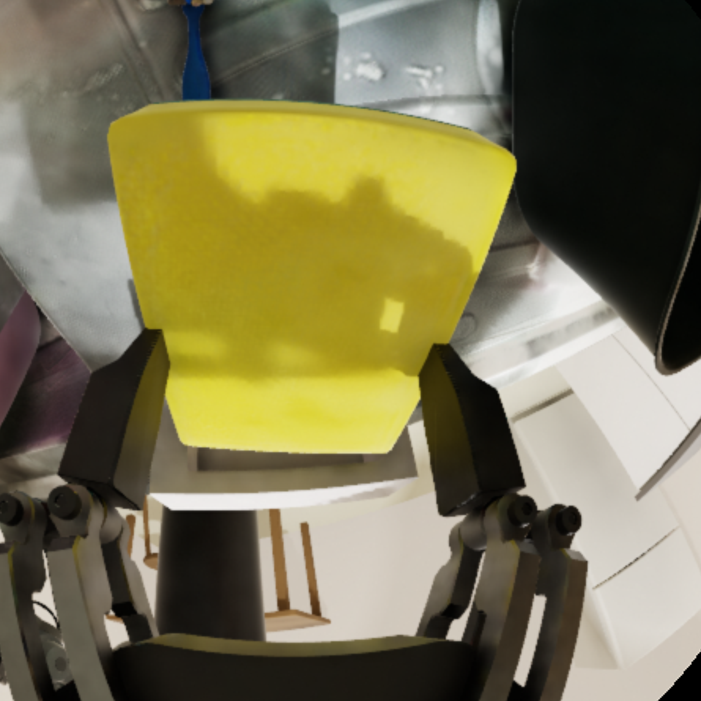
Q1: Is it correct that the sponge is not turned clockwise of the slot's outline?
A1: No

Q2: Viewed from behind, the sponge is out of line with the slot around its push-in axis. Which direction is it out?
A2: Clockwise

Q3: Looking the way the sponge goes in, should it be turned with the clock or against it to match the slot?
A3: Against it

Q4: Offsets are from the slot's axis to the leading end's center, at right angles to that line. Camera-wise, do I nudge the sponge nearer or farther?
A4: farther

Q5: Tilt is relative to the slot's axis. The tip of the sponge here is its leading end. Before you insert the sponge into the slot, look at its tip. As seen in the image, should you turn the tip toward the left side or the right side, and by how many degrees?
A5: The left side, 3 degrees

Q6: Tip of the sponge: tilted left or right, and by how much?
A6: Right by 3°

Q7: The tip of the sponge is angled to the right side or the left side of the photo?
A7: It is angled to the right side.

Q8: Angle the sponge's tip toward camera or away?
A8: away

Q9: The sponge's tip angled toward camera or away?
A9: toward

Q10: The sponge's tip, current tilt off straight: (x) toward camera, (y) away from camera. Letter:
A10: x
